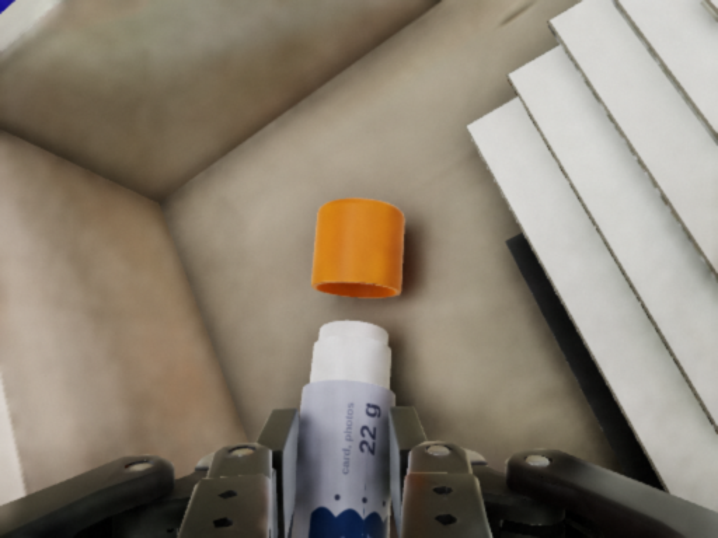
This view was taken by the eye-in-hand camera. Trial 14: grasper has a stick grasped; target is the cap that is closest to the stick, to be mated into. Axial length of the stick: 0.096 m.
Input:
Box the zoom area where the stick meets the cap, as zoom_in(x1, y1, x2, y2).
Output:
zoom_in(160, 128, 570, 538)
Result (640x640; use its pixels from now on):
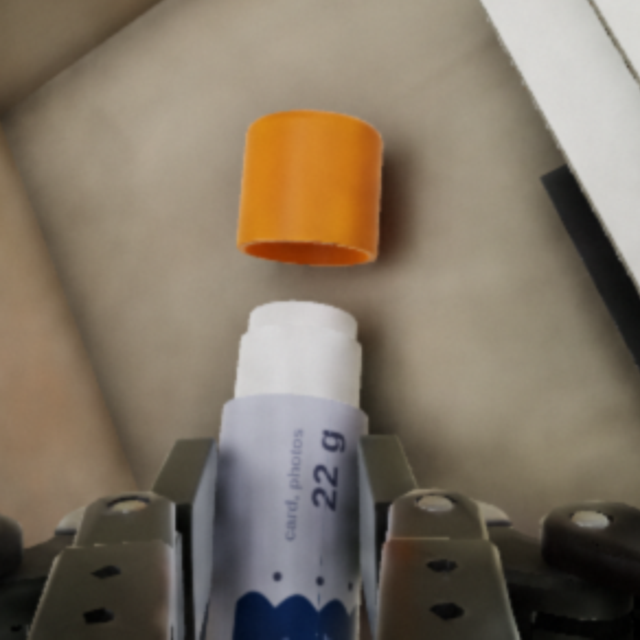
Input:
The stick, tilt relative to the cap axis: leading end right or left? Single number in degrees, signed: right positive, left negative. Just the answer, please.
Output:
0.8
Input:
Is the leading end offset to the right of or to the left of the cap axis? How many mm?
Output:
right, 0.2 mm
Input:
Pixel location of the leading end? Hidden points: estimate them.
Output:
(303, 321)
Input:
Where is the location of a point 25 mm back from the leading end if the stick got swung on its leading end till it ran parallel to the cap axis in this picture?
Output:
(294, 454)
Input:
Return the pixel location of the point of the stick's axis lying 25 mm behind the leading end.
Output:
(292, 450)
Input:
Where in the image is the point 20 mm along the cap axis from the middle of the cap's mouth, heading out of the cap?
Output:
(299, 359)
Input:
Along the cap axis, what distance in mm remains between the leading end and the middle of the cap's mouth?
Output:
12.4 mm
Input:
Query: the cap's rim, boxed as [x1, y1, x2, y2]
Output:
[243, 241, 369, 264]
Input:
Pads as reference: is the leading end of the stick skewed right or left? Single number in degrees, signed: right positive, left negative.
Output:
5.2
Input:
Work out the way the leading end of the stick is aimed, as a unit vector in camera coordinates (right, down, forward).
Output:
[0.07, -0.89, 0.45]
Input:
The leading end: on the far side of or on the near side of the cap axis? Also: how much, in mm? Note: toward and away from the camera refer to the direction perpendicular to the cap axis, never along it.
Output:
Unclear from this view: probably between 3.0 mm to the near side and 8.0 mm to the far side. I'd look again from closer, or from another side.
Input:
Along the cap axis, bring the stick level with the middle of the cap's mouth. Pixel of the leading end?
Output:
(307, 258)
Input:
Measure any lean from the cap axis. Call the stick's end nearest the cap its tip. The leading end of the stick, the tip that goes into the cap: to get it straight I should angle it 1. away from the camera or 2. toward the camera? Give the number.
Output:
2
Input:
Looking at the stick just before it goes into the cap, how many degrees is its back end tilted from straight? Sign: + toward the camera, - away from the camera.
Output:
+15.0°
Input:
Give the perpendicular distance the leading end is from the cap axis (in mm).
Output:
5.3 mm
